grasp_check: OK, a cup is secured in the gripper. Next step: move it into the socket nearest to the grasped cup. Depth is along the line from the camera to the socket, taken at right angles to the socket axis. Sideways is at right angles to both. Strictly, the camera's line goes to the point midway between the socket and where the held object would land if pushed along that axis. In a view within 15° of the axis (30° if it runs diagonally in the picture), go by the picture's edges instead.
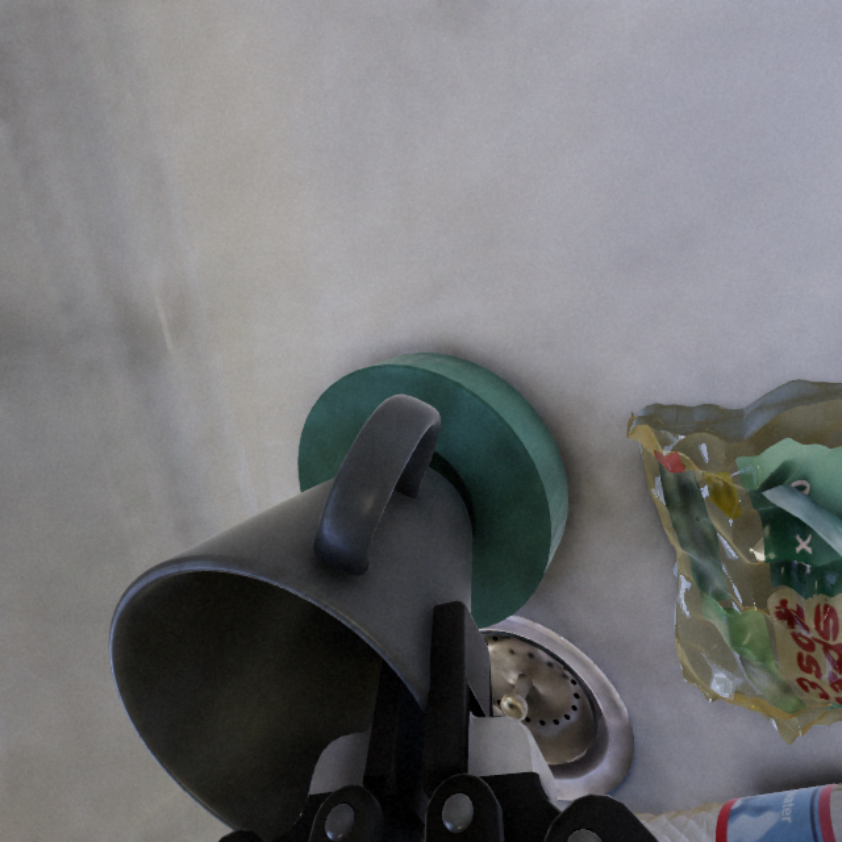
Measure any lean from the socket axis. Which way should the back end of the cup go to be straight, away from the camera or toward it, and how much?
Away from the camera, 7 degrees.
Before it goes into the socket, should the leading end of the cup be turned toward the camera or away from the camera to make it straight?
toward
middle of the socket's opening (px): (407, 506)
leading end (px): (404, 520)
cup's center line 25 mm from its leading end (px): (381, 553)
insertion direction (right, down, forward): [0.48, -0.29, 0.83]
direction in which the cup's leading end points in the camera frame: [0.30, -0.31, 0.90]
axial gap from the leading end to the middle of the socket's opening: 7.5 mm
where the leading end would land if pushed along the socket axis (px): (413, 512)
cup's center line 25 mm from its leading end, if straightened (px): (370, 550)
